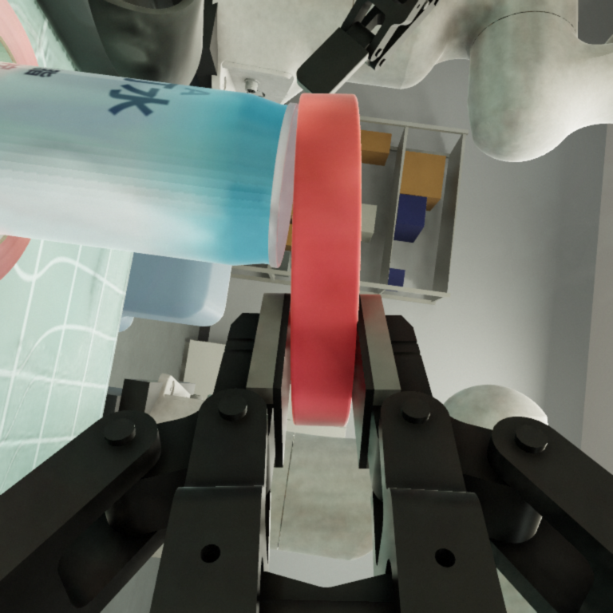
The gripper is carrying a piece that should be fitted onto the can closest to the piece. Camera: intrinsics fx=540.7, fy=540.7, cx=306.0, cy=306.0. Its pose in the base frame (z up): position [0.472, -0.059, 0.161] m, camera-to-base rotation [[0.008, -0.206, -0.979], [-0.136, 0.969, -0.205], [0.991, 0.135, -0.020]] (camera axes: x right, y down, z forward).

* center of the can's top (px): x=288, y=188
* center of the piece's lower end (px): x=298, y=263
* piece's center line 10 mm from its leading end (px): x=331, y=264
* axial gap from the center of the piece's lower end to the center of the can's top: 6.2 mm
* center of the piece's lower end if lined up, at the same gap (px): x=308, y=191
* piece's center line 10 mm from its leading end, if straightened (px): x=331, y=267
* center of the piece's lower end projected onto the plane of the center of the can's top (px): x=278, y=260

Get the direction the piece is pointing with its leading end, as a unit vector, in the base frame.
[-0.02, 0.11, -0.99]

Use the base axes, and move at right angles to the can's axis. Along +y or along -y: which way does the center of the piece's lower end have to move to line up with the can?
-y

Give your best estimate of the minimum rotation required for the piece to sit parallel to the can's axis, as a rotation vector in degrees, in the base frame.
[-6, -1, 0]

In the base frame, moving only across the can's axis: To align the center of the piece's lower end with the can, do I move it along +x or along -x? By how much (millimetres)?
+x, 3.4 mm

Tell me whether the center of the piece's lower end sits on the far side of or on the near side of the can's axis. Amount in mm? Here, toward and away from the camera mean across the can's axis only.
Hard to tell from this view: probably between 13.0 mm to the near side and 0.0 mm. A closer look or another angle would help.

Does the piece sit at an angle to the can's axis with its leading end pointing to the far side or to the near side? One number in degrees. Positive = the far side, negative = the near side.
-1

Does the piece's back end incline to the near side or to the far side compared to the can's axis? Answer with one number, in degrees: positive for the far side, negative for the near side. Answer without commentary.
1
